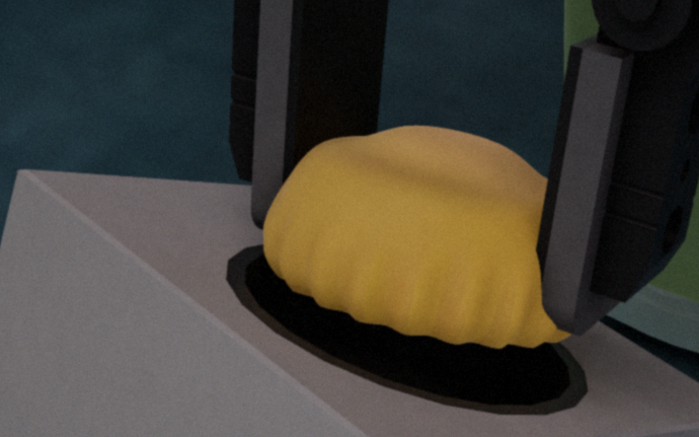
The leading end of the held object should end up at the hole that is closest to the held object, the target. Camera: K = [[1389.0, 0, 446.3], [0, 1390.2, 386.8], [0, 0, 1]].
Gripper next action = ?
Tilt the held object's back end 7° right and 3° toward the camera, pivoting on its leading end. Shift the held object 2.0 mm toward the camera. Then push it straight in.
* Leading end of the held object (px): [423, 296]
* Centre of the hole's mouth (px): [410, 321]
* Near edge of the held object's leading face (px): [407, 338]
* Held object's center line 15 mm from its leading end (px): [446, 192]
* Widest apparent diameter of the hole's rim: 342 px
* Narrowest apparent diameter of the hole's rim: 110 px
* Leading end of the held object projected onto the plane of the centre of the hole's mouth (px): [415, 318]
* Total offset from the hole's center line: 2.0 mm
